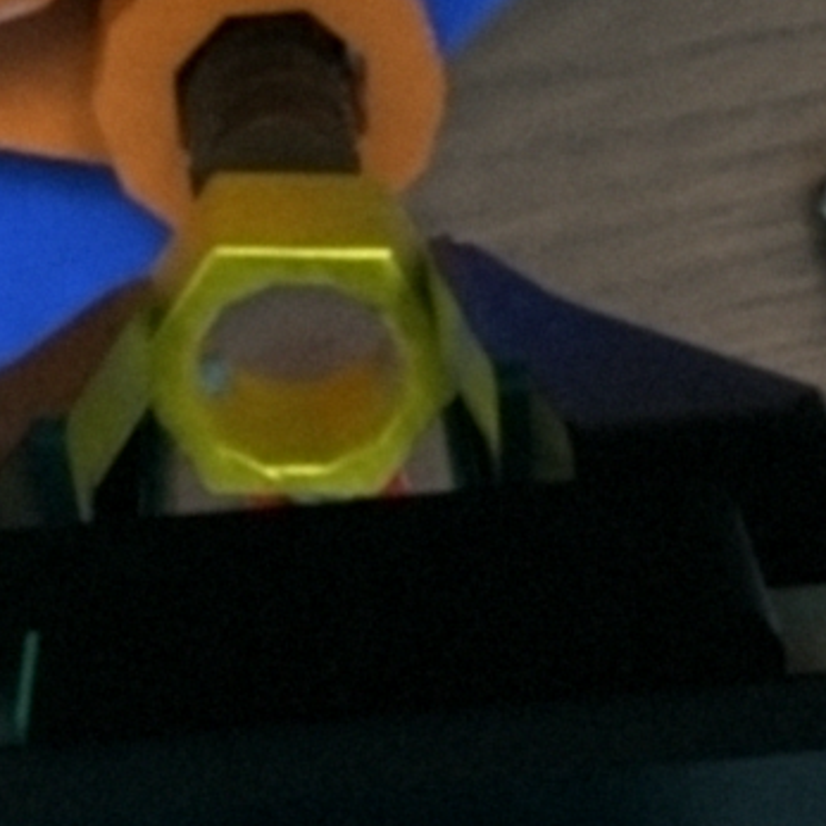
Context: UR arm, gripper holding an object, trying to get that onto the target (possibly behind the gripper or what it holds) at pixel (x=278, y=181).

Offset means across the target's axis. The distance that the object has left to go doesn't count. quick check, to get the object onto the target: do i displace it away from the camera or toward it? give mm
toward the camera, 3.2 mm

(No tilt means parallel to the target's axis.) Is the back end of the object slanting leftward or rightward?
It slants leftward.

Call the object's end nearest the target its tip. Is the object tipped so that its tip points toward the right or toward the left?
Its tip points toward the right.

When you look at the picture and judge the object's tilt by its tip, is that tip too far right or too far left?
The tip is too far right.
